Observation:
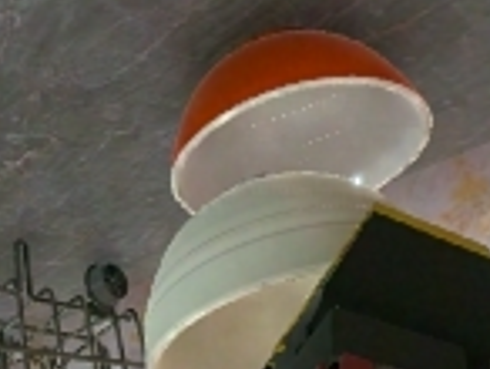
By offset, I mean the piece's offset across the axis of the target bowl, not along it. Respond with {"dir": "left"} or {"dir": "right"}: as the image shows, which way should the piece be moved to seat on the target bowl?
{"dir": "right"}

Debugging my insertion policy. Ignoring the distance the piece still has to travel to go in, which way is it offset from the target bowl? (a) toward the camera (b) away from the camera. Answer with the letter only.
a

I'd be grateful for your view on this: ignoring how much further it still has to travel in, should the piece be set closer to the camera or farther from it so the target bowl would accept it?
farther

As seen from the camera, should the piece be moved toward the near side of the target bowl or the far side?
far

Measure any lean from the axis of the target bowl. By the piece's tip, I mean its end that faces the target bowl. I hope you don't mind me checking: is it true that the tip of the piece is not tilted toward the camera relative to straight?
Yes
